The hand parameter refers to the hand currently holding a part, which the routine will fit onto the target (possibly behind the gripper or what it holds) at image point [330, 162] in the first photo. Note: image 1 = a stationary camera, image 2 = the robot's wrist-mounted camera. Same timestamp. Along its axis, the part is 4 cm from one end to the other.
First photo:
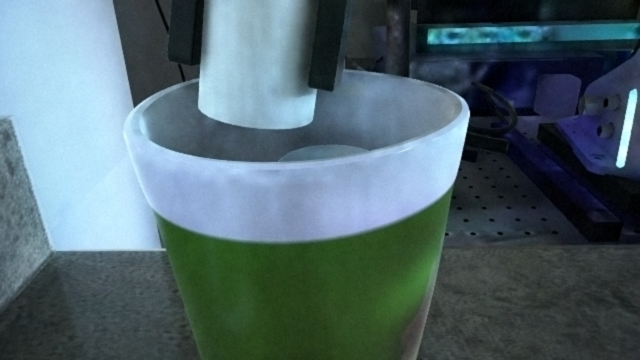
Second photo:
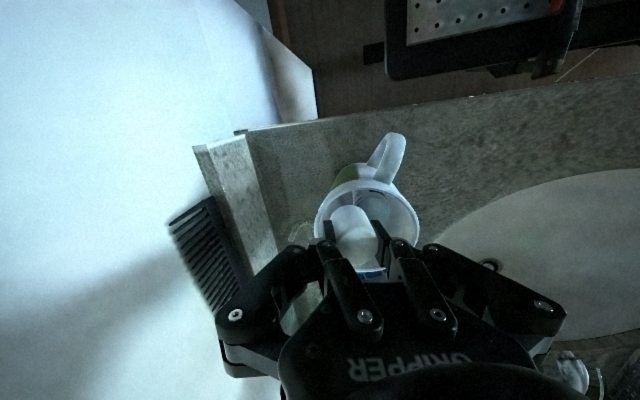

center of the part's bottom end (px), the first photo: x=256, y=111
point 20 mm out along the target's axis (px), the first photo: x=329, y=100
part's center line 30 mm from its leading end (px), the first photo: x=266, y=8
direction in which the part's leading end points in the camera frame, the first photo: [-0.14, 0.91, 0.39]
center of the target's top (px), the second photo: x=371, y=213
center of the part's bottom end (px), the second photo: x=347, y=222
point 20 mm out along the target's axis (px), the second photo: x=373, y=224
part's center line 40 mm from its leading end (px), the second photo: x=356, y=248
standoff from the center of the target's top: 16.6 mm
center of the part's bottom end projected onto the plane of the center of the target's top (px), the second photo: x=348, y=213
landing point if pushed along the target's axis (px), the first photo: x=260, y=161
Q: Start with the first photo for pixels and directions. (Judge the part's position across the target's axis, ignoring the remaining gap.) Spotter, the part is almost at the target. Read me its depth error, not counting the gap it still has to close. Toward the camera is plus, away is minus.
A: -3.4 mm
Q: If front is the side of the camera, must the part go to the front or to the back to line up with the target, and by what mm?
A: To the front, 3.4 mm.
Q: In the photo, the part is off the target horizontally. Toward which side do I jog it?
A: The right side
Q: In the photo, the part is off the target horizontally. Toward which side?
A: The left side
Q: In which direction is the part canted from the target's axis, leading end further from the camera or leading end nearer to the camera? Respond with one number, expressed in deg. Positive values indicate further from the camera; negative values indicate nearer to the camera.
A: -2
